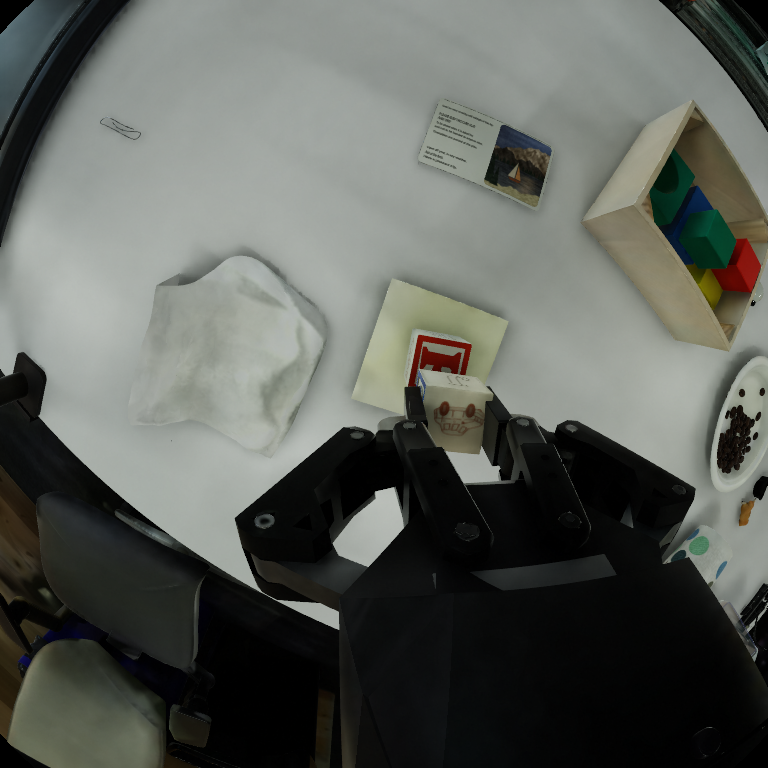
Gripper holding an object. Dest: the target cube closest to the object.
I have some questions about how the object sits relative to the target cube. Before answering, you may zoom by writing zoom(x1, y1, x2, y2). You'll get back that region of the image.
zoom(360, 290, 560, 490)
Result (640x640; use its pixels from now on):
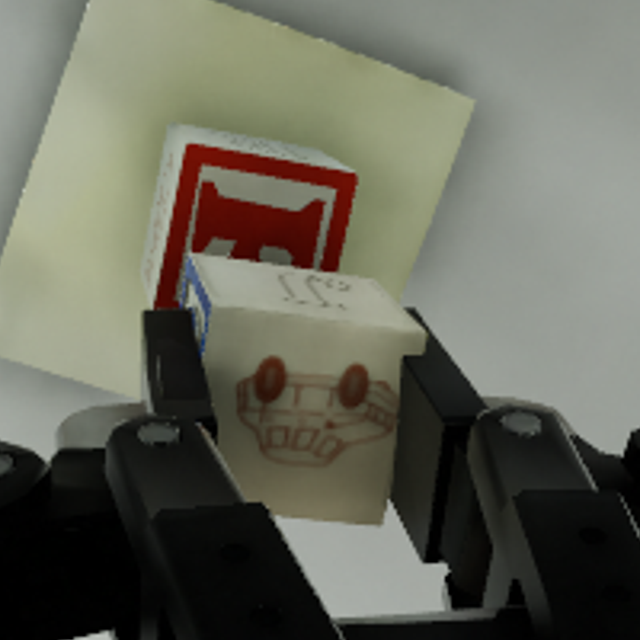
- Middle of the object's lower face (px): (265, 352)
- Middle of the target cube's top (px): (256, 245)
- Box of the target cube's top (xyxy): [150, 139, 360, 346]
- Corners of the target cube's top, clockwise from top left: (184, 139), (360, 172), (322, 346), (150, 318)
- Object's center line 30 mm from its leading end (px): (301, 417)
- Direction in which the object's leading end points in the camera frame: [-0.01, -0.25, 0.97]

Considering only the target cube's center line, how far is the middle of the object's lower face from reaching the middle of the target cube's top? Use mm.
Hard to tell from nearly end-on: probably 0 to 17 mm. A look from the side would settle it.
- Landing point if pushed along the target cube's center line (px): (257, 340)

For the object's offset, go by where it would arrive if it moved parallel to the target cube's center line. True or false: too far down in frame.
True

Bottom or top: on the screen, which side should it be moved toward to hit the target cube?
top

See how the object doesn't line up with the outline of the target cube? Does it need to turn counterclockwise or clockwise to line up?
clockwise

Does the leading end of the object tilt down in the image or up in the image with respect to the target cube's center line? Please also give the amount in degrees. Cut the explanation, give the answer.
Up, 1 deg

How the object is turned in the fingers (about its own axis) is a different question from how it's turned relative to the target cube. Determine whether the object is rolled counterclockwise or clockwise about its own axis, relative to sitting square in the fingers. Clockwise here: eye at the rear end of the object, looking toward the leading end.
Clockwise
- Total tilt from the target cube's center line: 2 deg
